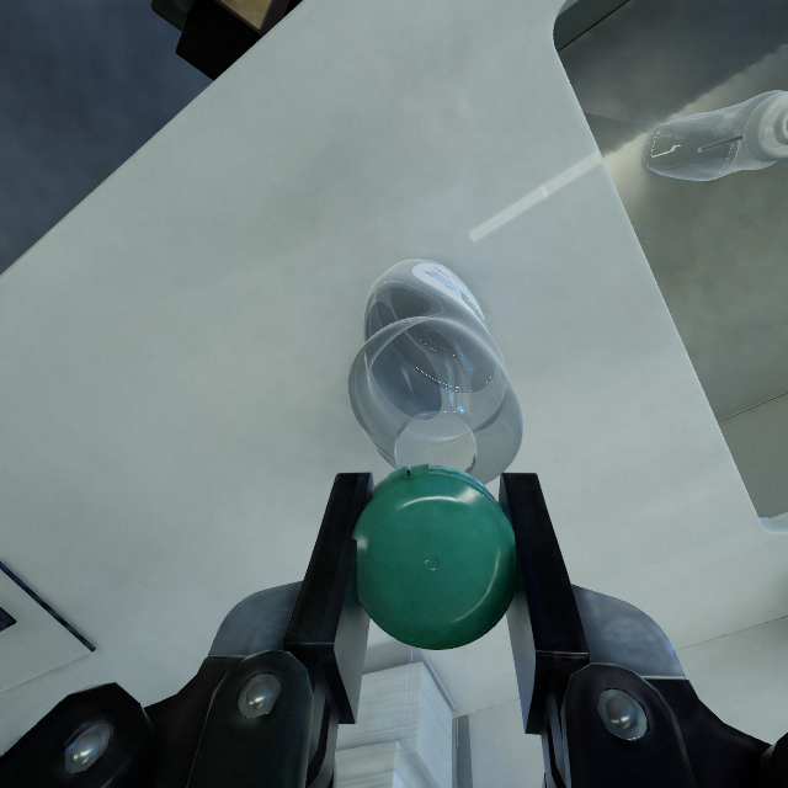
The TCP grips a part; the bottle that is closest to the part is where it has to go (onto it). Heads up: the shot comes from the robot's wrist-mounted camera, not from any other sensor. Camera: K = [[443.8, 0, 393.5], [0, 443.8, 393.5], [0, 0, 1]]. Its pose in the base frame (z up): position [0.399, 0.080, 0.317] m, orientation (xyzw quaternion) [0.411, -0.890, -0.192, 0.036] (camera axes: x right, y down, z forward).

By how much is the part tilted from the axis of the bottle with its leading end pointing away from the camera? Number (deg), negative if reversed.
28
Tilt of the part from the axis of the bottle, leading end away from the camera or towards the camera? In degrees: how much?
away, 28°
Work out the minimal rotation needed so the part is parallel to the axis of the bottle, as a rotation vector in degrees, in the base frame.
[-18, -22, 0]
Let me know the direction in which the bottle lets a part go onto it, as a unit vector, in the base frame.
[0.00, 0.00, -1.00]
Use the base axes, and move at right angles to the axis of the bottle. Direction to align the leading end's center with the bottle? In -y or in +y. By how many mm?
+y, 0.1 mm
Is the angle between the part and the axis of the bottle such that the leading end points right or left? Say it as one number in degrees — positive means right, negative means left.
1
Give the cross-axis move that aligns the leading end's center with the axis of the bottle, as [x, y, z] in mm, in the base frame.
[0.2, 0.1, 0.0]
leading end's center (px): (434, 535)
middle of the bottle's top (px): (435, 447)
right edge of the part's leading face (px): (506, 539)
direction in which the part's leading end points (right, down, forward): [0.11, 0.11, 0.99]
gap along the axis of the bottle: 38.8 mm
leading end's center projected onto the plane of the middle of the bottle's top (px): (435, 447)
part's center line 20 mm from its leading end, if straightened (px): (434, 614)
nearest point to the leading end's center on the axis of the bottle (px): (433, 535)
